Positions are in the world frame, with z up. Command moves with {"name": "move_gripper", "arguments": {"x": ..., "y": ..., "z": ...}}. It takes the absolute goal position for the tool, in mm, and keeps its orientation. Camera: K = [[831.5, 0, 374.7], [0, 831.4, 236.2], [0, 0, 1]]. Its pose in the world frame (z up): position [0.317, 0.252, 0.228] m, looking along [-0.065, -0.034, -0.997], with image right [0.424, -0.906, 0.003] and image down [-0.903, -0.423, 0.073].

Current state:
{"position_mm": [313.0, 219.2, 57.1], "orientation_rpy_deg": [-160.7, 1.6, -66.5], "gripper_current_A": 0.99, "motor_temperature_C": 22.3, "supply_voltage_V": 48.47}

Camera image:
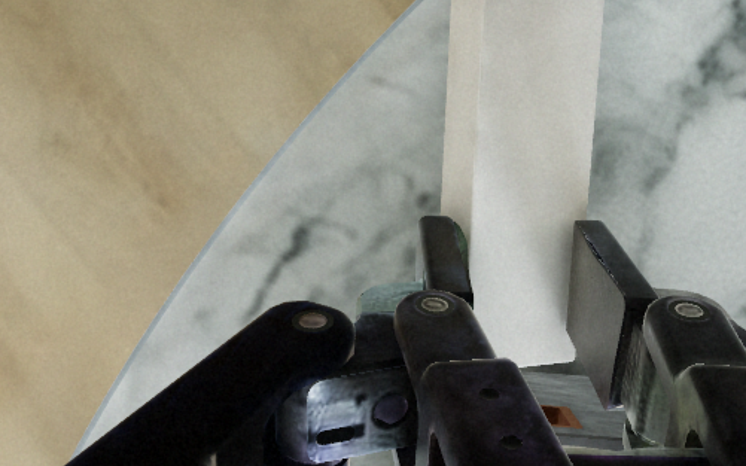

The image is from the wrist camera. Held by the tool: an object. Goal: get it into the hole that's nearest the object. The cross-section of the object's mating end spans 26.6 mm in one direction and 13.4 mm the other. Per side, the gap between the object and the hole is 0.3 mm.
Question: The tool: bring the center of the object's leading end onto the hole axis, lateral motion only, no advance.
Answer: {"name": "move_gripper", "arguments": {"x": 313.6, "y": 217.6, "z": 50.3}}

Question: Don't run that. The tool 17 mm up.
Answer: {"name": "move_gripper", "arguments": {"x": 313.0, "y": 219.2, "z": 74.1}}
